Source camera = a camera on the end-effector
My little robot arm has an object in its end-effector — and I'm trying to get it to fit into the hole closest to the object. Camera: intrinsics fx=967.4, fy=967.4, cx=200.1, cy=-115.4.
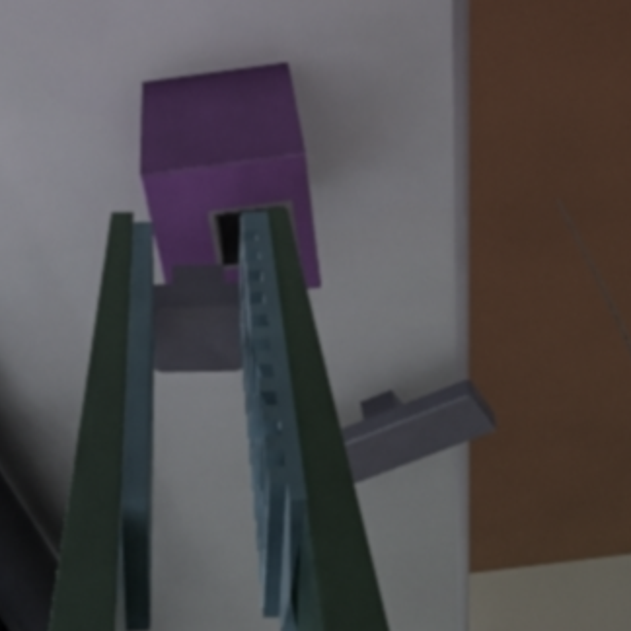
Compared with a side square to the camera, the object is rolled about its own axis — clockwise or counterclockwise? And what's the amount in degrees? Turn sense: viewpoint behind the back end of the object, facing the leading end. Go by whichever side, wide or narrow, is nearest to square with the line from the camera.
Clockwise, 2°
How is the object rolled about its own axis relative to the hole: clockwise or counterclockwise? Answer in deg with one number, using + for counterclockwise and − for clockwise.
-9
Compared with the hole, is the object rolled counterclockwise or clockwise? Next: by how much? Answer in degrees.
Clockwise, 9°
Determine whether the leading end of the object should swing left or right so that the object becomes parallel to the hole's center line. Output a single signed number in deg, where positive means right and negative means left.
0
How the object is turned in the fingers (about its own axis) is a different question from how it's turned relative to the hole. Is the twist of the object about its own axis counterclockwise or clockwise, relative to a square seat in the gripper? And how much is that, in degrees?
0°
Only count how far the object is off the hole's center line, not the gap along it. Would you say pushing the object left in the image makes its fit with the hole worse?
Yes
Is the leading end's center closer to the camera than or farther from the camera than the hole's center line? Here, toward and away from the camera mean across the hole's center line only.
Closer
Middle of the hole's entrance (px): [254, 236]
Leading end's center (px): [197, 283]
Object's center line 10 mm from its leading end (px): [199, 333]
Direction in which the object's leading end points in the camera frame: [-0.03, -0.44, 0.90]
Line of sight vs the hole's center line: 48°
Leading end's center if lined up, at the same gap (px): [261, 295]
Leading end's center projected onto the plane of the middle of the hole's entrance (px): [194, 224]
